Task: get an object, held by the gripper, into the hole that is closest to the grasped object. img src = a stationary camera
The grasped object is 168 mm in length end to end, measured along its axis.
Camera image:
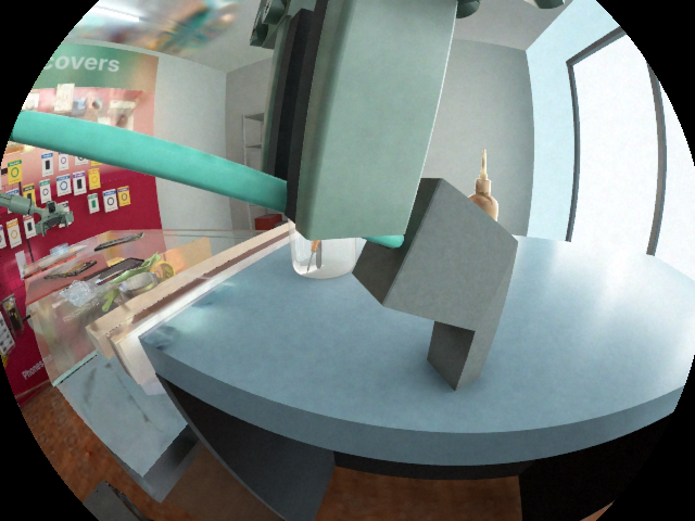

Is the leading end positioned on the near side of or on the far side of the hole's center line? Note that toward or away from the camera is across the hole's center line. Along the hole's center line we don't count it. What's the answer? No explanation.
near side

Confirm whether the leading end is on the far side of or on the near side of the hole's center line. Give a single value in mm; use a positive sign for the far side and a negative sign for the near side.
-8.2

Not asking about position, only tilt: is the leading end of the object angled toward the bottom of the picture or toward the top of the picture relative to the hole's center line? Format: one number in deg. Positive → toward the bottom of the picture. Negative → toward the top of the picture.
-2

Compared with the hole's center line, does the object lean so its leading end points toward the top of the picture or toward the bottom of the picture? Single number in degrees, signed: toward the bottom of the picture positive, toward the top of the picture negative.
-2

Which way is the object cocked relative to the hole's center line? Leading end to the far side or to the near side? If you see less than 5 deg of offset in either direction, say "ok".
far side

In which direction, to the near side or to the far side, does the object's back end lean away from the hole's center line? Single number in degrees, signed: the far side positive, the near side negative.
-16
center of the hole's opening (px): (386, 233)
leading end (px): (396, 238)
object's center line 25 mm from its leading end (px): (329, 212)
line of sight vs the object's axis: 42 deg
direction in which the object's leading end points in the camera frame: [0.76, 0.19, 0.62]

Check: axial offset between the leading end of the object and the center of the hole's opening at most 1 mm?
yes
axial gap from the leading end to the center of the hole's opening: 0.9 mm
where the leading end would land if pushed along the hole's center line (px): (398, 239)
